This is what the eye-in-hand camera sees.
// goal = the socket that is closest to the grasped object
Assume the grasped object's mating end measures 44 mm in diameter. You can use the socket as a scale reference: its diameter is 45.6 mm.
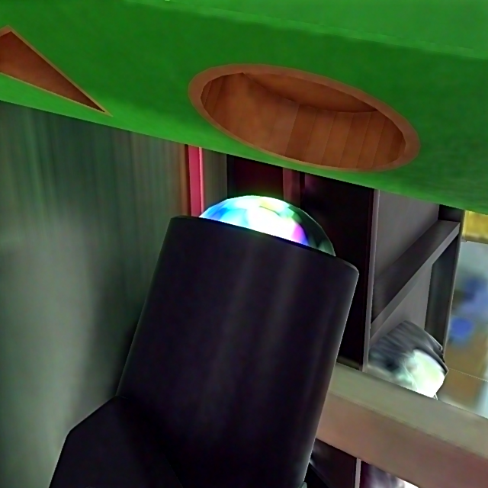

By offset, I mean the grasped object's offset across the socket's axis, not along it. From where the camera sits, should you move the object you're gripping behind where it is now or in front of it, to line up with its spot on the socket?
In front
